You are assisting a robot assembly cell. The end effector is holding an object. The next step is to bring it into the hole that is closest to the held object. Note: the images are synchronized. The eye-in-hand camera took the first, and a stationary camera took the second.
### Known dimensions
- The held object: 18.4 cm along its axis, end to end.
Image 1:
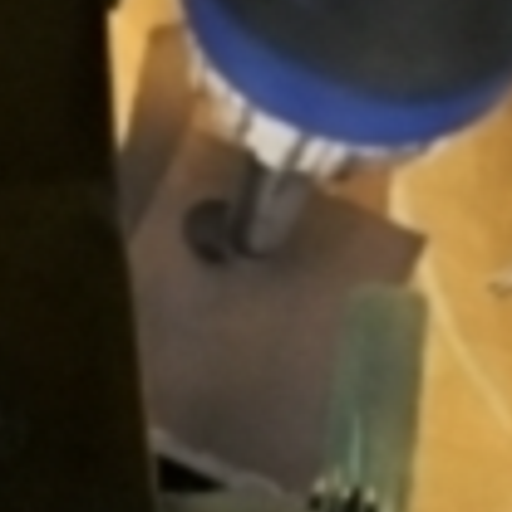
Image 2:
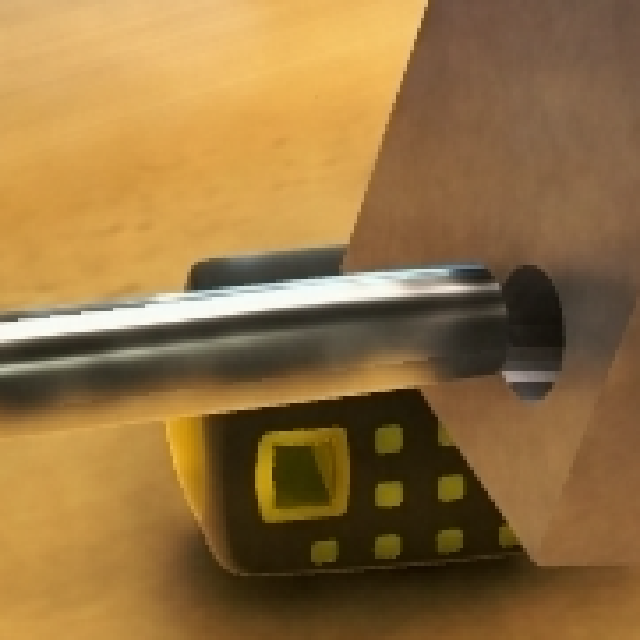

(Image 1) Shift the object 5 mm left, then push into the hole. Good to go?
Not yet. Swing the object's rear end 3° left and 7° toward the bottom of the picture, pivoting on its leading end. Then make that move, and slide it straight in.

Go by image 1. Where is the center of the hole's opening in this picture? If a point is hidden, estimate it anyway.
(216, 231)

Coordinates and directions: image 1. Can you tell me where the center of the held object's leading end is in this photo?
(253, 232)

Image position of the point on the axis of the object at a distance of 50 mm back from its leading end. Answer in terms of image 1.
(319, 85)

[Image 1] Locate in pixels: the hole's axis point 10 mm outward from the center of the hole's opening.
(220, 216)

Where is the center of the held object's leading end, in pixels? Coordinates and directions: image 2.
(483, 319)

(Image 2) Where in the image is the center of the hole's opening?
(529, 332)

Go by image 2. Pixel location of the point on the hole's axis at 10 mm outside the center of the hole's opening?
(398, 330)

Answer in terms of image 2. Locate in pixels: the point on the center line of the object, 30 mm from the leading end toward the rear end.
(64, 361)

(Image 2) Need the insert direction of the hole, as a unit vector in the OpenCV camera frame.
[0.89, 0.02, 0.46]

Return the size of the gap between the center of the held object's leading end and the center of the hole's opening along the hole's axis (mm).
1 mm

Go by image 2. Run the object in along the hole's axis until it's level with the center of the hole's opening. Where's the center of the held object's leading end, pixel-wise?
(492, 319)

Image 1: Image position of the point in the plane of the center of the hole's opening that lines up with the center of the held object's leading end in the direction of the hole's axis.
(253, 233)

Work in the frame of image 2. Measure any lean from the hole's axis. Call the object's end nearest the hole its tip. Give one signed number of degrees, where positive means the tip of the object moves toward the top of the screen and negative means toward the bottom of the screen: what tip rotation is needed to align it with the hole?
-6

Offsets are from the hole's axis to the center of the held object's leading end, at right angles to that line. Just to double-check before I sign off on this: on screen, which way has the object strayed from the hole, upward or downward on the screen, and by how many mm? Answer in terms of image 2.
Upward, 1 mm

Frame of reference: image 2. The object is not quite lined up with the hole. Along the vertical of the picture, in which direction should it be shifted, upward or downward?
Downward
